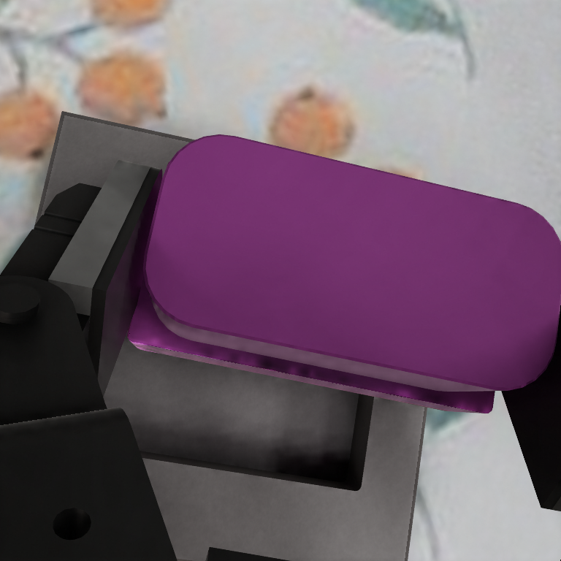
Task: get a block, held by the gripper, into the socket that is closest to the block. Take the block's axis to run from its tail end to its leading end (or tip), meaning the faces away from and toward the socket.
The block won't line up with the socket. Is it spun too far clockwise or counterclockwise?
It's spun 2° too far clockwise.

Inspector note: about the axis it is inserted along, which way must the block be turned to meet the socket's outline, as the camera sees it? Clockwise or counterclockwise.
counterclockwise

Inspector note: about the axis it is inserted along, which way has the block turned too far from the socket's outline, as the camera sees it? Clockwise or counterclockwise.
clockwise

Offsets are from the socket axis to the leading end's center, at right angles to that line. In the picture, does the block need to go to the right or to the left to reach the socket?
It needs to go to the left.

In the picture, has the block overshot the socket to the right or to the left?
It has overshot to the right.

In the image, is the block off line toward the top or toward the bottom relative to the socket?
Toward the top
